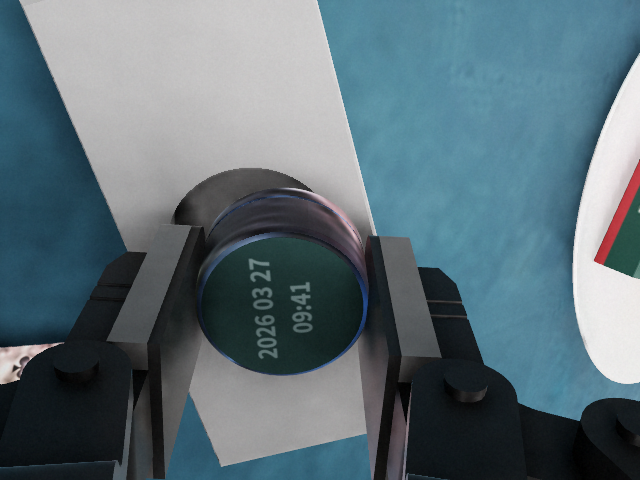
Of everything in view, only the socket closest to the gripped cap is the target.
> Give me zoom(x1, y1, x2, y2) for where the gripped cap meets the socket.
zoom(130, 30, 480, 380)
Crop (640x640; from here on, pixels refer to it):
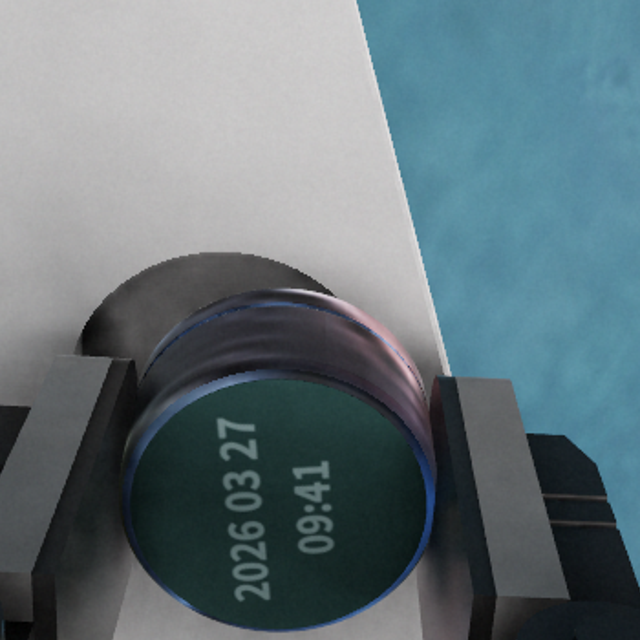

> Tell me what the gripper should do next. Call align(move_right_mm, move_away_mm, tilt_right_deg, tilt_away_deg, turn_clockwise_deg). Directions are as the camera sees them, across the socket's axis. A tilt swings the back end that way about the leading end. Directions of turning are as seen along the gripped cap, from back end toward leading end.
align(-5.6, -1.6, 1, -1, 0)

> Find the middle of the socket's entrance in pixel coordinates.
[224, 395]

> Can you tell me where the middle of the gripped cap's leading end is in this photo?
[281, 422]

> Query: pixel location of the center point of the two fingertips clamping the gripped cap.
[278, 492]

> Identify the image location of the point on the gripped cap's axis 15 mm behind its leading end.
[279, 506]

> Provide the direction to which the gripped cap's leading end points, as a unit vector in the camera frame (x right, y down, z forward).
[-0.03, -0.47, 0.88]

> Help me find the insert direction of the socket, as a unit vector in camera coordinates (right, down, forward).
[-0.04, -0.46, 0.89]

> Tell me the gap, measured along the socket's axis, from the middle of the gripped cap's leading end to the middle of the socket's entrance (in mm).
2.1 mm

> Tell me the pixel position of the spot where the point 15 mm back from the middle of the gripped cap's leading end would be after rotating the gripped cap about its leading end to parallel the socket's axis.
[281, 505]

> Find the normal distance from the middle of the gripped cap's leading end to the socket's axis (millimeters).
5.8 mm

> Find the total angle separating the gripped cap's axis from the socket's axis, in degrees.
1°
